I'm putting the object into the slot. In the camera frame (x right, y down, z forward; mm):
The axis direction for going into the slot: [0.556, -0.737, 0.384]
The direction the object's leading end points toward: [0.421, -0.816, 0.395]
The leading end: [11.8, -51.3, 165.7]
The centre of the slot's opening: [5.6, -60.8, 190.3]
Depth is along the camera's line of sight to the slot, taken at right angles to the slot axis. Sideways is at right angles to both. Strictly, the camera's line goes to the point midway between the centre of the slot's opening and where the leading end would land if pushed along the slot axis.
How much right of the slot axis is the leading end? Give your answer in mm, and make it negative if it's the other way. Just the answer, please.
6.6
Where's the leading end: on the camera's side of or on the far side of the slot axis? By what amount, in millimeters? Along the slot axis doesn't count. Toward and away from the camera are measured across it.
22.8 mm to the camera's side
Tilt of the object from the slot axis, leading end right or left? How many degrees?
9 deg left
